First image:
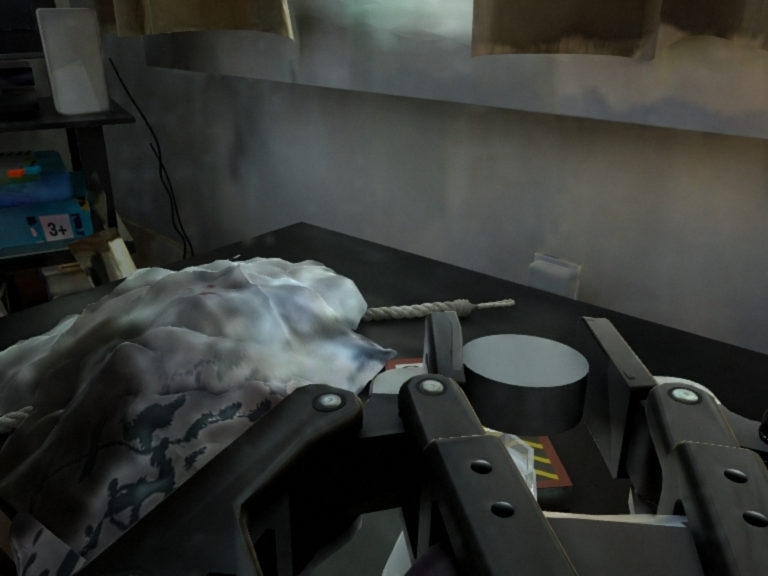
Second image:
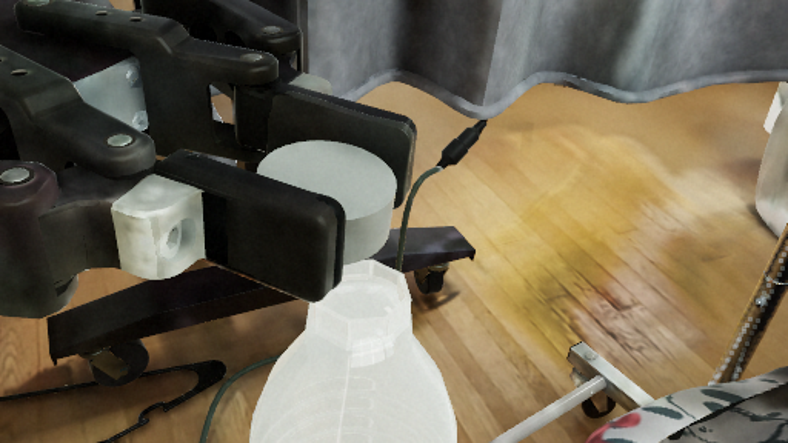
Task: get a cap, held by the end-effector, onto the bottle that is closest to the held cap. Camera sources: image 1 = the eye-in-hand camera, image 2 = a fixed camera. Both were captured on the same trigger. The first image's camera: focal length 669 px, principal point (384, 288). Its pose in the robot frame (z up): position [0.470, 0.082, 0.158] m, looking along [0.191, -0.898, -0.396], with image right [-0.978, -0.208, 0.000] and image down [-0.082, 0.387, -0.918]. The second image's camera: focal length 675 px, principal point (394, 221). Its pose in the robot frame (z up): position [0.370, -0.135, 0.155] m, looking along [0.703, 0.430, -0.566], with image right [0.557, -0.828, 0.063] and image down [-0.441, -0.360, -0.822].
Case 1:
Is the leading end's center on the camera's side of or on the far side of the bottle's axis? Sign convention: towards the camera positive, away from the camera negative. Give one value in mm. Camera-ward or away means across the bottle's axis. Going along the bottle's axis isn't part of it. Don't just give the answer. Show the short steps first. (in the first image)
The first image: leading end at (518, 404), bottle at (489, 453)
The second image: leading end at (323, 221), bottle at (361, 289)
Let g be the gap along the axis, d the offset away from the first image's camera, and s the offset to the right in the first image
s ≈ 6.3 mm
In the first image it looks 12.4 mm out along the axis: 0.8 g + 0.6 d - 0.01 s = 12.4
In the second image it looks 14.6 mm out along the axis: 0.76 g - 0.37 d - 0.53 s = 14.6
Solving: g = 20.4 mm, d = -6.5 mm
=> 6.5

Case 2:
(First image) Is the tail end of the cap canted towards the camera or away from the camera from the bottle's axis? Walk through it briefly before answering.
If it were straight, the cap would be seen about 58° from end-on
It's seen about 63° from end-on
Its tail end leans 63 - 58 = 5° away from the camera, so its leading end points towards the camera
=> Away

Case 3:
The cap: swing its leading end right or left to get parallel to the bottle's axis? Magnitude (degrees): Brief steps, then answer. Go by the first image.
Leading end at (518, 404)
10 mm back along its center line: (522, 366)
If it were straight, that would be at (522, 367)
The difference has a component of 0.2 px right
At about 4.37 px/mm, that's 0.2 / 4.37 = 0.0 mm
Its tail end leans asin(0.0 / 10) = 0° that way
=> 0 deg
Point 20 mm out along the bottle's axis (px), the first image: (493, 388)
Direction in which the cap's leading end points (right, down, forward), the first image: [-0.02, 0.95, 0.32]
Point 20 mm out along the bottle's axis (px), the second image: (364, 221)
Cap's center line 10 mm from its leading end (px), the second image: (326, 185)
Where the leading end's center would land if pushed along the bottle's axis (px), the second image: (323, 292)
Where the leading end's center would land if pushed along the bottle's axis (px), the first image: (512, 473)

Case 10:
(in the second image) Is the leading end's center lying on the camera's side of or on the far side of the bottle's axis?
Camera's side

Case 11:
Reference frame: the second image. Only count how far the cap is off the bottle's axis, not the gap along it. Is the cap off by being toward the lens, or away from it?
Toward the lens, 1.2 mm.
